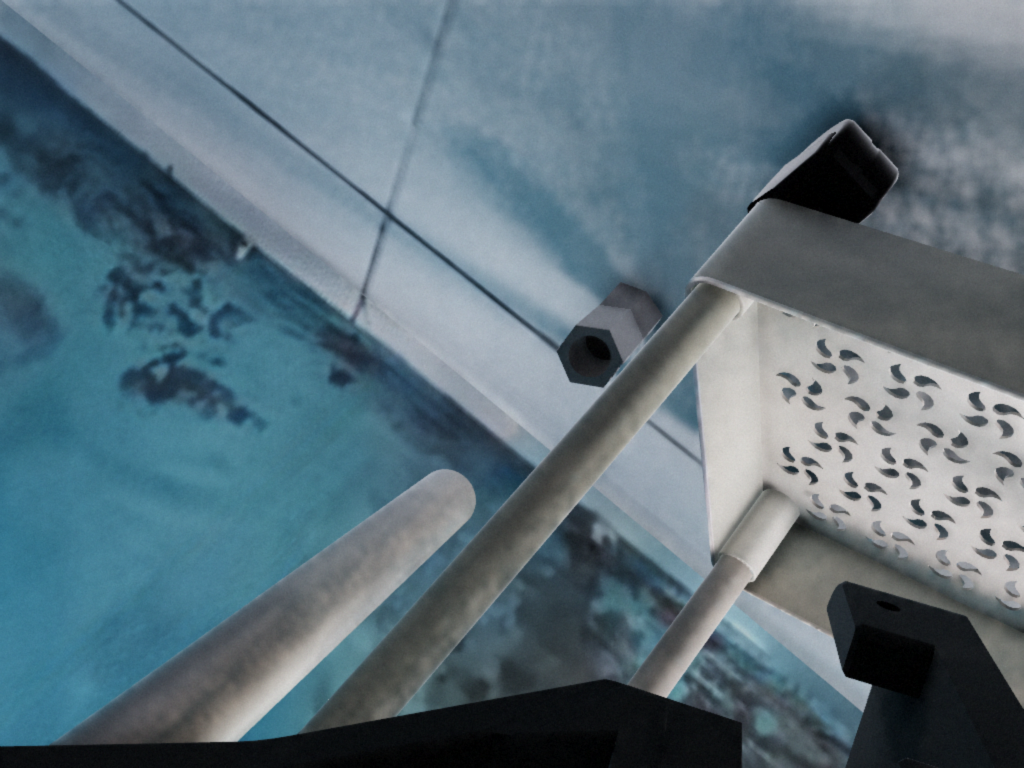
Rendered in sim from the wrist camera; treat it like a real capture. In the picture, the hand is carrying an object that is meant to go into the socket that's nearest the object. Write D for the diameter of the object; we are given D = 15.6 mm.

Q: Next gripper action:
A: Swing the object's tail end 3° left and 7° down in the image, pivoting on its leading end. Then push it straight in.
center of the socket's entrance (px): [589, 356]
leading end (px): [447, 498]
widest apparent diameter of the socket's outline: 43 px
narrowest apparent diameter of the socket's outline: 41 px
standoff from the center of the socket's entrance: 168.5 mm
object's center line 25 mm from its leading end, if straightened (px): [411, 533]
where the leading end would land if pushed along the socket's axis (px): [588, 356]
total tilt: 7°
